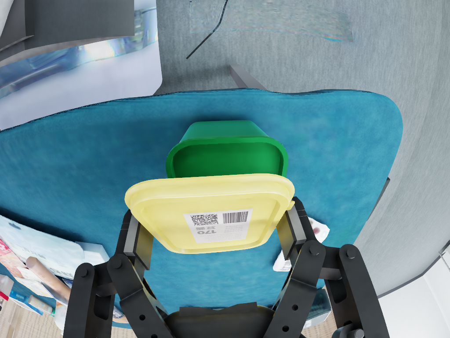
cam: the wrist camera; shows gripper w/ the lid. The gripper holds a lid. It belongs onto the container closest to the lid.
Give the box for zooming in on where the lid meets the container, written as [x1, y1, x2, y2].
[90, 40, 370, 320]
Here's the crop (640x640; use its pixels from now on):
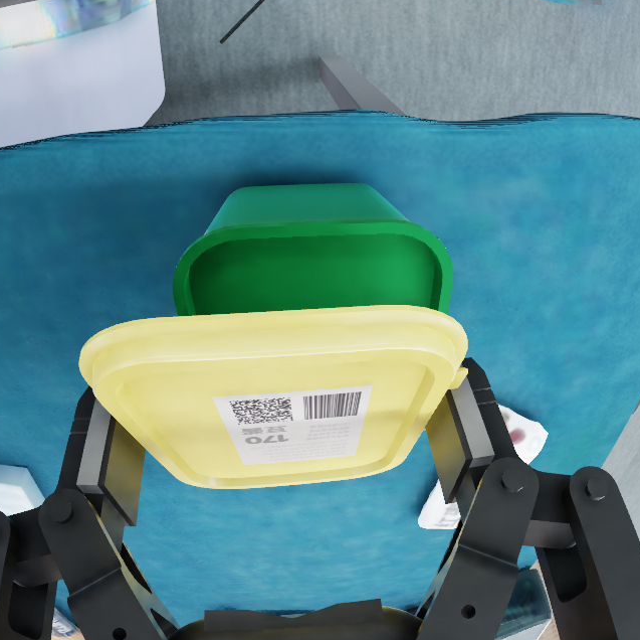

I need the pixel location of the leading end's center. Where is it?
(284, 419)

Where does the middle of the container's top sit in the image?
(318, 369)

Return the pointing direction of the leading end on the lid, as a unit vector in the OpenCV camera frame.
[-0.08, -0.81, 0.58]

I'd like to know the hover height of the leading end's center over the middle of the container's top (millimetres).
24 mm

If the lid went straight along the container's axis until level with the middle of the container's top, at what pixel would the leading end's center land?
(281, 356)

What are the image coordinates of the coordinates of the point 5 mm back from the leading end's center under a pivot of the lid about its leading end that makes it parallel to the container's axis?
(285, 435)

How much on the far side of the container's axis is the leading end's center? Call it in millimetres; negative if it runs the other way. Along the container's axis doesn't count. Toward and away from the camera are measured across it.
-7

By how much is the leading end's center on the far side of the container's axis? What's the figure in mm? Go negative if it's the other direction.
-7

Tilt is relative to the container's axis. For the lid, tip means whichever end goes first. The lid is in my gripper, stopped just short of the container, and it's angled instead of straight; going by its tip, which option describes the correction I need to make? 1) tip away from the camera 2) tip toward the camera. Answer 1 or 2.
1
